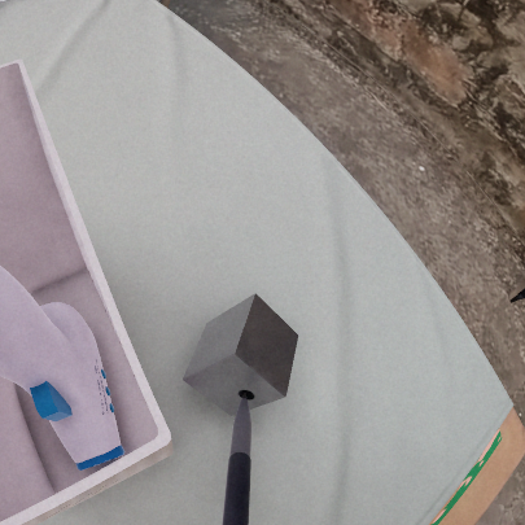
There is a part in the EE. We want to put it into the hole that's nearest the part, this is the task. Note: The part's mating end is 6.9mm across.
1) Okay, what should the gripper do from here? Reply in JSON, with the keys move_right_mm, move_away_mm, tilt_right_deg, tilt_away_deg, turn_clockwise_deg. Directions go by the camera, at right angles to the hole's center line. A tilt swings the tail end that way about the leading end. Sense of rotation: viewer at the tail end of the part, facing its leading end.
{"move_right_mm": 0.9, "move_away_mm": 4.9, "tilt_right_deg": -7, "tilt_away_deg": 18, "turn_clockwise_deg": 0}
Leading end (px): [244, 393]
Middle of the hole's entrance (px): [246, 395]
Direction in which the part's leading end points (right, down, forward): [0.02, -0.53, 0.85]
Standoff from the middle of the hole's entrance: 3.0 mm
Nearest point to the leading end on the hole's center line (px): [245, 399]
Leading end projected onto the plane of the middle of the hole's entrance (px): [246, 388]
